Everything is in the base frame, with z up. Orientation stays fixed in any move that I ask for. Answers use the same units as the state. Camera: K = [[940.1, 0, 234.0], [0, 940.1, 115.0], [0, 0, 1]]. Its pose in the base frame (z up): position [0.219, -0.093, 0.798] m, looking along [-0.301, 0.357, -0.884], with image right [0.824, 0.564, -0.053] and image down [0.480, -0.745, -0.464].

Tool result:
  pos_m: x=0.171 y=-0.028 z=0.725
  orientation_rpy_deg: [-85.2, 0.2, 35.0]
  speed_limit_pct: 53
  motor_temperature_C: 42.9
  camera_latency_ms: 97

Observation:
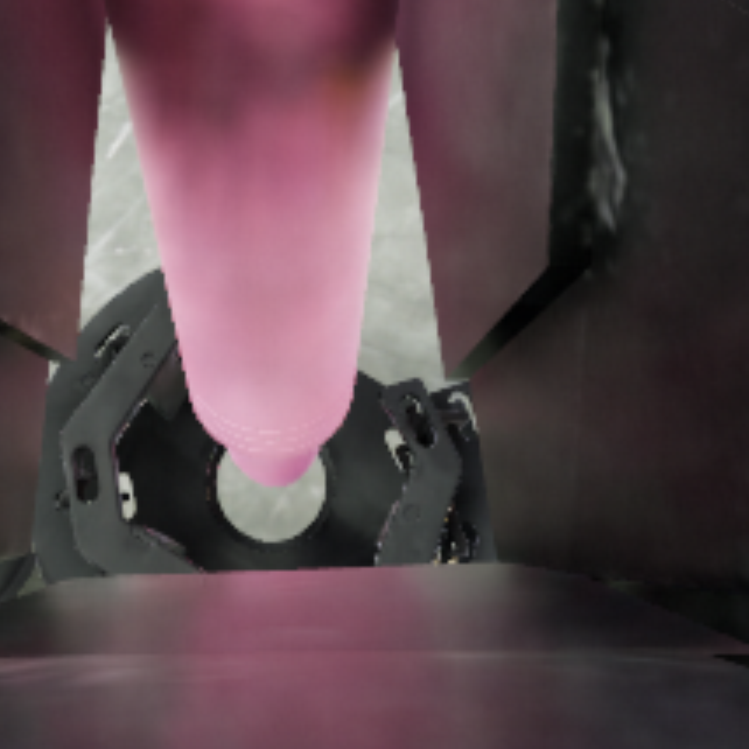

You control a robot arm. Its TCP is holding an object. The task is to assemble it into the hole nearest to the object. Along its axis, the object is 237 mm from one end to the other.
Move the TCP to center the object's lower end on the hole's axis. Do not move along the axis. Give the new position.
x=0.171 y=-0.031 z=0.725
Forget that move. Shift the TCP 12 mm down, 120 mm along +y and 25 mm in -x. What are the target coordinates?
x=0.146 y=0.092 z=0.713
